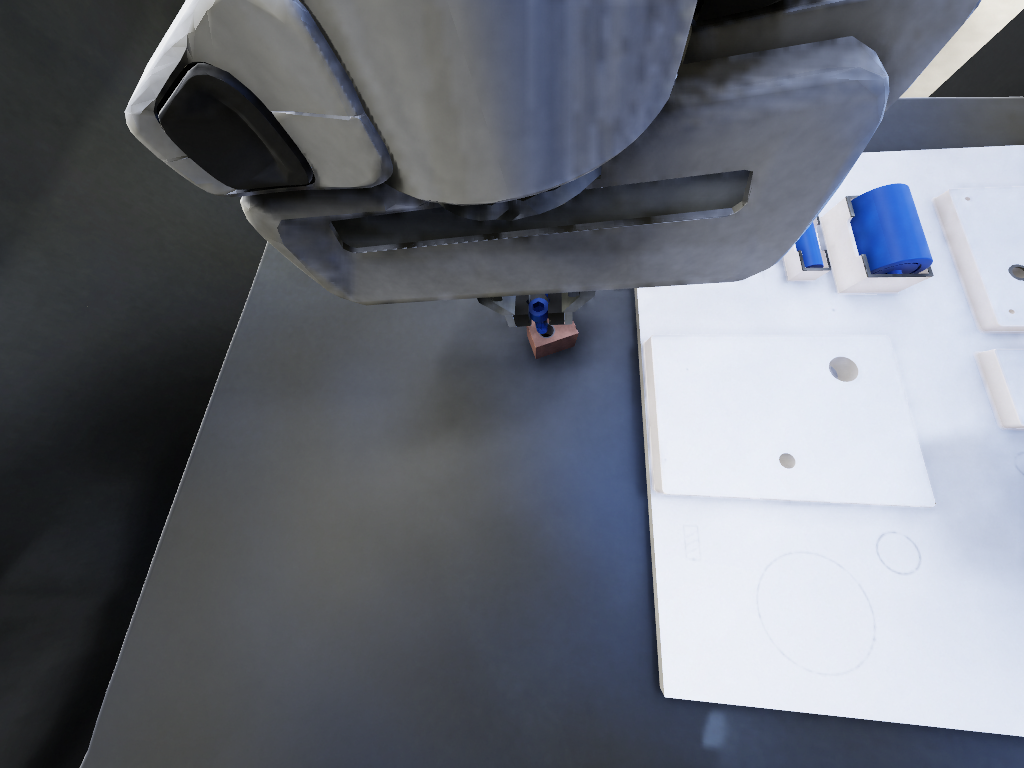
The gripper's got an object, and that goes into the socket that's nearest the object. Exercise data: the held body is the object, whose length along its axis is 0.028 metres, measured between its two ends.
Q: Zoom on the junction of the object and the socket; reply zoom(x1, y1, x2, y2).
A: zoom(500, 270, 600, 370)
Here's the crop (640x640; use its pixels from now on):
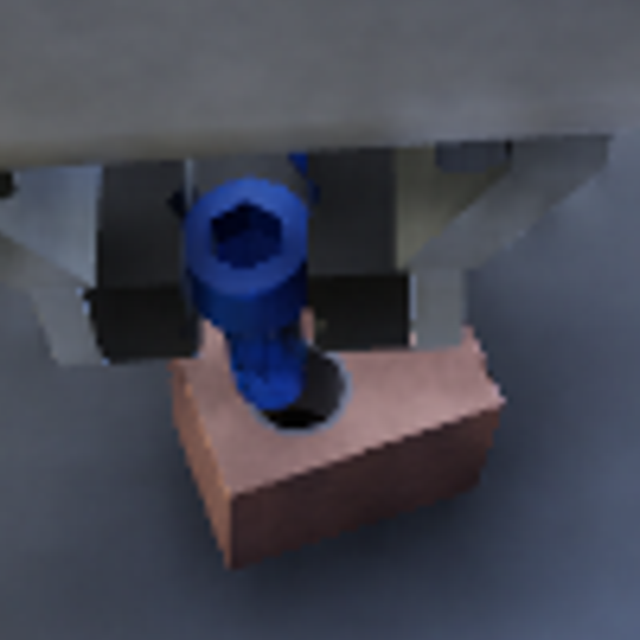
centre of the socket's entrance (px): (298, 388)
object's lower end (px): (272, 378)
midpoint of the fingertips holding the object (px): (261, 302)
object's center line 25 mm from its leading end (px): (254, 252)
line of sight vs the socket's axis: 24°
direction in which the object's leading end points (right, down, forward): [0.17, 0.31, 0.93]
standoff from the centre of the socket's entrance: 2 mm
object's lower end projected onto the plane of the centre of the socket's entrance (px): (271, 386)
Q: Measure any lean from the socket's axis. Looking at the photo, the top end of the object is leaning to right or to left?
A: left
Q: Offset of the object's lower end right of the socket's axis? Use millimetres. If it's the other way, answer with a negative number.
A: -3
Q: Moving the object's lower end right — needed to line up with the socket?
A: yes
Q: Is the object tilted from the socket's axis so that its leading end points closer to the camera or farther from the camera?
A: closer
